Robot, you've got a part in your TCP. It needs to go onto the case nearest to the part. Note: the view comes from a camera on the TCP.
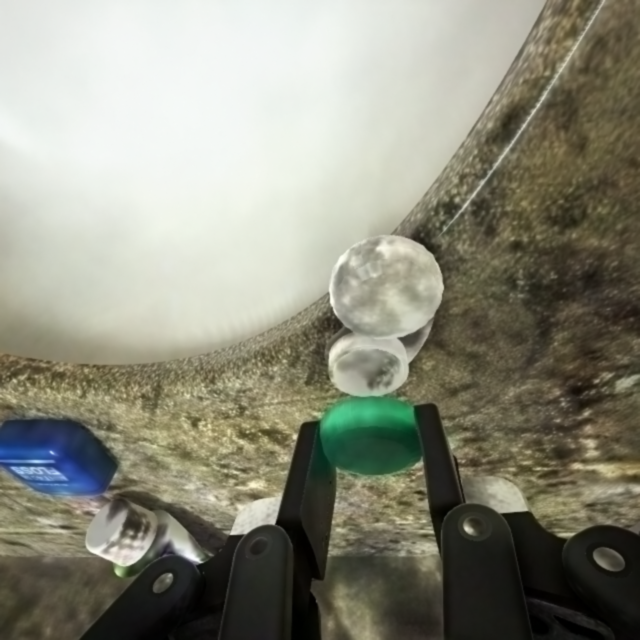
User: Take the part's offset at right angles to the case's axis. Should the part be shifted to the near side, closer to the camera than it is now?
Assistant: Yes
